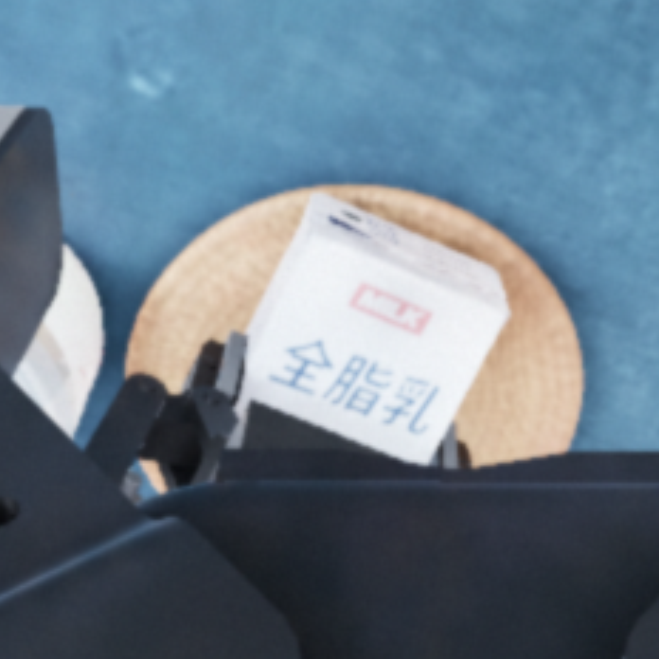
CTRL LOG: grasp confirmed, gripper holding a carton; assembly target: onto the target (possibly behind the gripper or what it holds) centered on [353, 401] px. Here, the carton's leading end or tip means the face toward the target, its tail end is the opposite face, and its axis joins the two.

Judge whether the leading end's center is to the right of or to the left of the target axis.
left

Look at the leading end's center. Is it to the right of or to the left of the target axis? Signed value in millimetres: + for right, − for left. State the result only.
-7.3

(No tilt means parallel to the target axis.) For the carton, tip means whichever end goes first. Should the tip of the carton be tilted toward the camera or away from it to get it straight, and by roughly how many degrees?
Toward the camera, 8°

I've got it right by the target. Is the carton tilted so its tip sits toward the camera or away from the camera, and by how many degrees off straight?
Tip away from the camera, 8°

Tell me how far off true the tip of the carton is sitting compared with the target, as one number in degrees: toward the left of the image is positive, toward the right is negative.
3°

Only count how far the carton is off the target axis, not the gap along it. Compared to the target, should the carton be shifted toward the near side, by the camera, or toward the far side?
Toward the far side, 17.9 mm.

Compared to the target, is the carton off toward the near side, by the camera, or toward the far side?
Toward the near side, 17.9 mm.
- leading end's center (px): (334, 369)
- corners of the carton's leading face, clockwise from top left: (317, 188), (494, 267), (351, 538), (176, 470)
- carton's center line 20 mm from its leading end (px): (334, 397)
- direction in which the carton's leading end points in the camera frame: [-0.10, -0.22, 0.97]
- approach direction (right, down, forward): [-0.03, -0.34, 0.94]
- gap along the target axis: 9.2 mm
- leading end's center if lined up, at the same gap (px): (351, 417)
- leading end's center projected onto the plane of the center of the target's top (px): (336, 353)
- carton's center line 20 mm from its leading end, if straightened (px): (330, 405)
